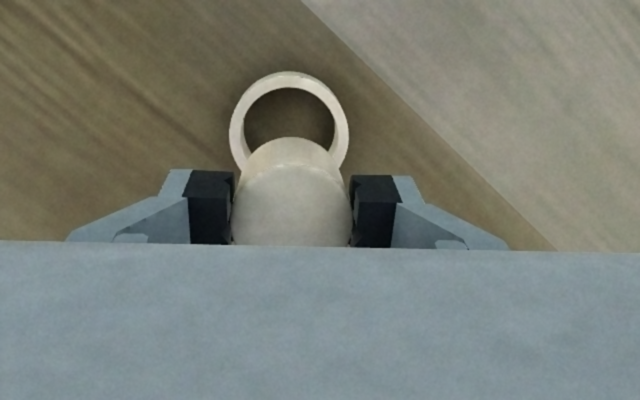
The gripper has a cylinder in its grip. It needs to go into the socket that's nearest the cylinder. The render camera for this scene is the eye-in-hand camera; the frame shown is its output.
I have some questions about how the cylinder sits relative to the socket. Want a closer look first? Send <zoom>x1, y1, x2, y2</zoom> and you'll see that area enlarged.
<zoom>200, 40, 420, 260</zoom>
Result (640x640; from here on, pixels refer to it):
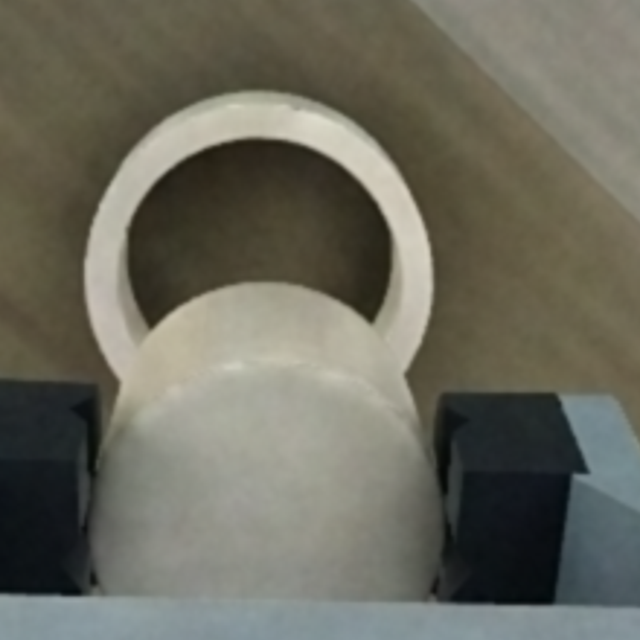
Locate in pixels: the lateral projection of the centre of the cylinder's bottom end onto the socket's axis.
[257, 350]
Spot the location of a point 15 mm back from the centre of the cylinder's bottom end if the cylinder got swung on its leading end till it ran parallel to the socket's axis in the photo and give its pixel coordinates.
[264, 476]
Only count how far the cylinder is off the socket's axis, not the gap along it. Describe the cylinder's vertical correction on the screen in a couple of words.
Move it up
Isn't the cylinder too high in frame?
No
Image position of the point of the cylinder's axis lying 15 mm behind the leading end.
[266, 476]
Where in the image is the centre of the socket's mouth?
[259, 283]
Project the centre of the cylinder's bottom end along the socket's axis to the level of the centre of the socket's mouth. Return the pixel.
[265, 347]
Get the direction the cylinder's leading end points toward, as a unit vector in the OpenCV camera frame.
[-0.06, -0.33, 0.94]
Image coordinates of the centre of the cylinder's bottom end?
[264, 424]
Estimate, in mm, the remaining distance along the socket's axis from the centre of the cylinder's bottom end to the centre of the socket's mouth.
Can't tell exactly when looking along the axis: roughly 24 to 43 mm. A side view would settle it.
